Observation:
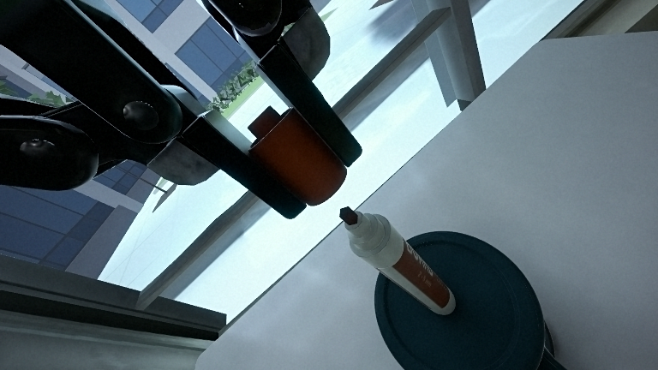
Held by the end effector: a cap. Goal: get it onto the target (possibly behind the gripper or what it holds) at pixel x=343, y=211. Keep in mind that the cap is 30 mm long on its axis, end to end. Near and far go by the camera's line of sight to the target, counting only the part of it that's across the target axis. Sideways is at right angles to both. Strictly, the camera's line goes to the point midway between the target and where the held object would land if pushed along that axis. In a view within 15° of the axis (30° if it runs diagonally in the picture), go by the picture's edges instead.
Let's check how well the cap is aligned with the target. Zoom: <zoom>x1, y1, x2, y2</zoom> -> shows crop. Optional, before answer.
<zoom>280, 120, 400, 240</zoom>
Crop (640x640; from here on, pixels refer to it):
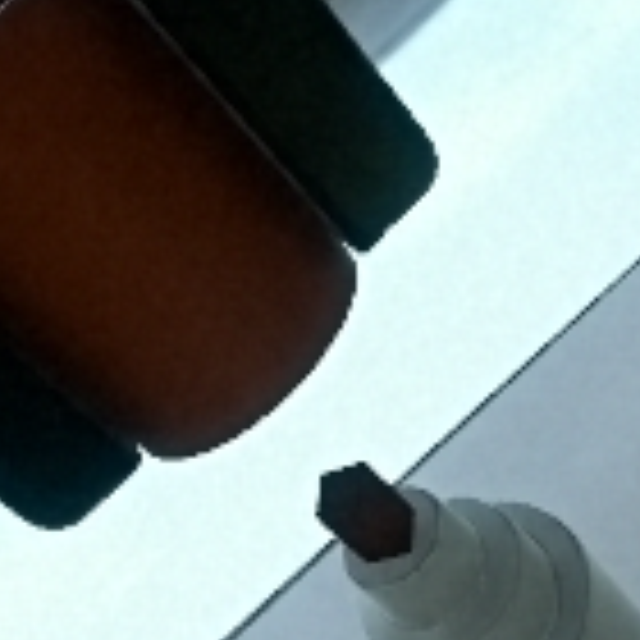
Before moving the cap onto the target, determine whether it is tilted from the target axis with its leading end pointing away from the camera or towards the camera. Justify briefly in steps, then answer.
If it were straight, the cap would be seen about 55° from end-on
It's seen about 66° from end-on
Its tail end leans 66 - 55 = 11° away from the camera, so its leading end points towards the camera
Final answer: towards
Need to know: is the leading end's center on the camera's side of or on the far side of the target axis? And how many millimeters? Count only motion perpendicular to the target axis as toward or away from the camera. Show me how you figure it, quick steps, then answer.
Leading end at [246, 350], target at [339, 488]
Gap along the axis ≈ 7.1 mm
Pushed straight on, it lands at [309, 410]
Its miss has a component of 75.4 px away from the camera
Scale that way ≈ 10.15 px/mm
Offset = 75.4 / 10.15 = 7.4 mm
Final answer: far side, 7.4 mm
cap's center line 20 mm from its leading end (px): [21, 121]
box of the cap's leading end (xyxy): [141, 246, 361, 463]
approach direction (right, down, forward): [0.59, 0.57, 0.58]
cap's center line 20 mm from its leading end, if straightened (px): [27, 140]
